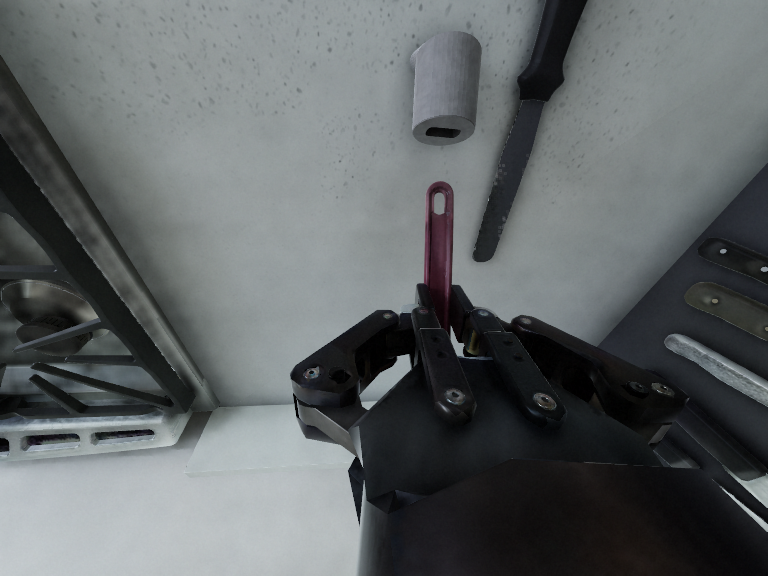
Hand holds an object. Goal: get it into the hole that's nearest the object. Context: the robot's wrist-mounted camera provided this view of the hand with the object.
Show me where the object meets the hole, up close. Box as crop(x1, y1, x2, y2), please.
crop(330, 80, 540, 290)
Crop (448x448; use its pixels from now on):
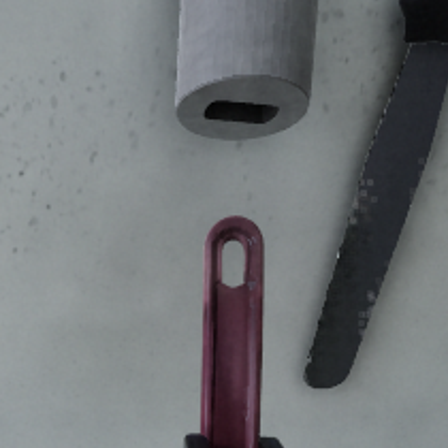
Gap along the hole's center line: 33.3 mm
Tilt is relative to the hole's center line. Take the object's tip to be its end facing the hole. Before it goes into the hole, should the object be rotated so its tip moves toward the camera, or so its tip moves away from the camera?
It should be rotated so its tip moves toward the camera.
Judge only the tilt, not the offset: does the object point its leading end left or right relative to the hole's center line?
Left
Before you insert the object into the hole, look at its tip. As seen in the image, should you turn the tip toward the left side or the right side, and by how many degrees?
The right side, 3 degrees
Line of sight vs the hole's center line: 66°
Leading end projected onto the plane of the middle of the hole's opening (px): [240, 112]
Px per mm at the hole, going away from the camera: 1.5
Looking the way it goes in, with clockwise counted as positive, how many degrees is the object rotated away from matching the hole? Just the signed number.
-13
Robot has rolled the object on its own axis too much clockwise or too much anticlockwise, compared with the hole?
anticlockwise
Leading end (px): [233, 219]
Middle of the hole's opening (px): [240, 112]
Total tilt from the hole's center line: 17°
